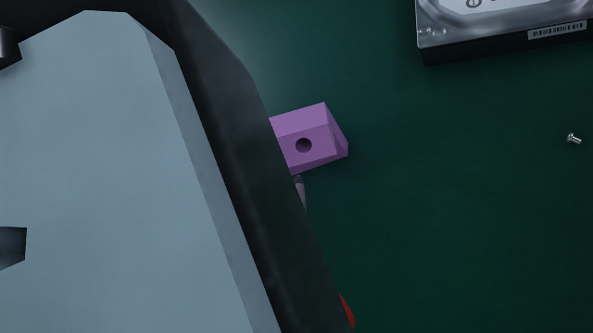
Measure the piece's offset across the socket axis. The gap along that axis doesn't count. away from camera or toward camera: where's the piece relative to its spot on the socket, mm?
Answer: away from camera, 4.9 mm
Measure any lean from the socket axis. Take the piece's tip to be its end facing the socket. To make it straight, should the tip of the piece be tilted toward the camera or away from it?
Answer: The tip should be tilted 6° toward the camera.
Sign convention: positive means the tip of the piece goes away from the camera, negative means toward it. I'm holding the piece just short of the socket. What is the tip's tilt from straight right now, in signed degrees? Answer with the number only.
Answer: 6
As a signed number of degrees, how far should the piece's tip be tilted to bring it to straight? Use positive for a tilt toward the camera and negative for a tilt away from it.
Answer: +6°
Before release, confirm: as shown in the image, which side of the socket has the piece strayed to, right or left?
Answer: Left
